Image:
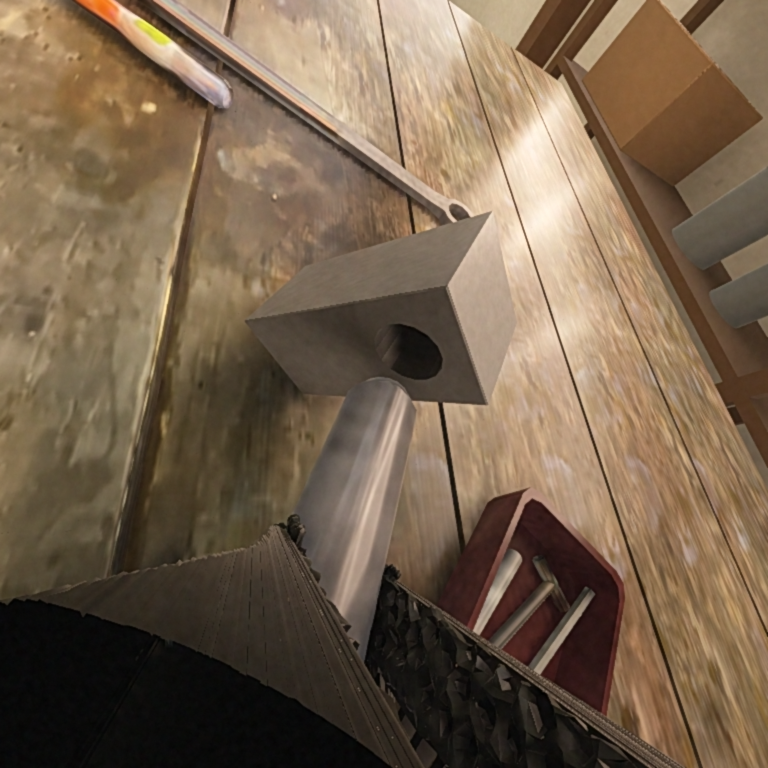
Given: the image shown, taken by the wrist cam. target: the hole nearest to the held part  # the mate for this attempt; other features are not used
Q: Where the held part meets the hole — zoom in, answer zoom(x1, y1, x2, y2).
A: zoom(160, 300, 560, 700)
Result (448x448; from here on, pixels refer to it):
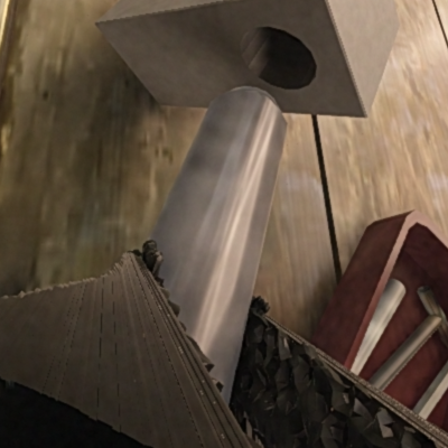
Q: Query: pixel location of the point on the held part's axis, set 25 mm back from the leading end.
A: (230, 170)
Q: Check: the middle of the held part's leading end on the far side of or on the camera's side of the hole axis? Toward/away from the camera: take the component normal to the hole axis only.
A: far side
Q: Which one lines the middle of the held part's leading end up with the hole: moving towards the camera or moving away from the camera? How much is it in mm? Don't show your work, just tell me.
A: 9 mm towards
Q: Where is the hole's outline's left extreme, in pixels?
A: (241, 38)
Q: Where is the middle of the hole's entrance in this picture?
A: (277, 60)
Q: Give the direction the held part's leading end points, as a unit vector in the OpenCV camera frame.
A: [0.23, -0.66, 0.72]
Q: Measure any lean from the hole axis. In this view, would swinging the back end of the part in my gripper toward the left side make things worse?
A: No
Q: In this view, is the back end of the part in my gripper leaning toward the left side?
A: No
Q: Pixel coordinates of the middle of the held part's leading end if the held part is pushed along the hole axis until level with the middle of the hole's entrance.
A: (269, 75)
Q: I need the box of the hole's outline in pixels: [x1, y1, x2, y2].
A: [240, 26, 316, 89]
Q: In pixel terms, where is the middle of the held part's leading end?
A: (252, 104)
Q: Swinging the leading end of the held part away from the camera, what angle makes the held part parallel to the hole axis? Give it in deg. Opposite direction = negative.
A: -13
